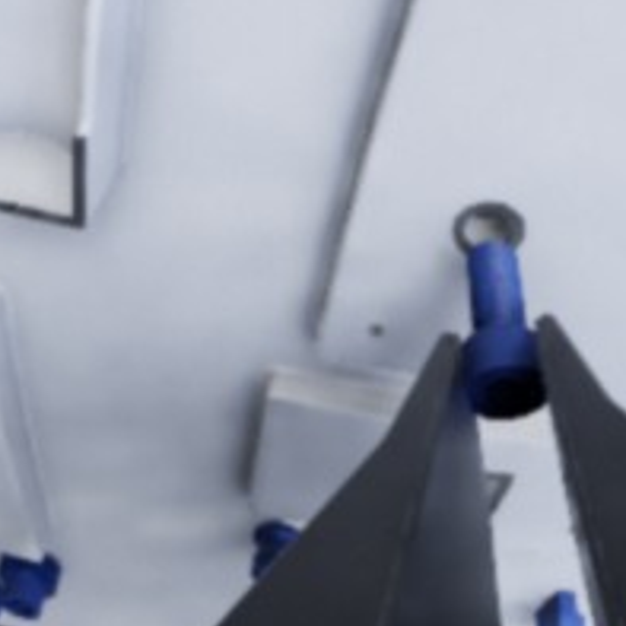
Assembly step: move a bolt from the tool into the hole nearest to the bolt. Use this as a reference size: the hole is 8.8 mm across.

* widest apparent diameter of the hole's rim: 51 px
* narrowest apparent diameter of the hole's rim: 40 px
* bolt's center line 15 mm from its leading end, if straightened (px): (498, 321)
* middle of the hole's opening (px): (489, 231)

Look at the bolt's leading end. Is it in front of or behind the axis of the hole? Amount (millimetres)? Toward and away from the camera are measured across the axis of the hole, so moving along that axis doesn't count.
0.4 mm in front

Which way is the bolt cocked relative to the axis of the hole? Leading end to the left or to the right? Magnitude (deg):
0.2° left
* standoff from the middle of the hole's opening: 8.1 mm
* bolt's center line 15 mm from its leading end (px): (499, 325)
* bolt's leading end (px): (492, 258)
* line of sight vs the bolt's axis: 42.7°

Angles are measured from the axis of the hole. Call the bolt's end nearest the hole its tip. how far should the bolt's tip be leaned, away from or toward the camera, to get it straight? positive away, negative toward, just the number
+3.7°

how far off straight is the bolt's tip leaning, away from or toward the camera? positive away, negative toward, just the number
-3.7°
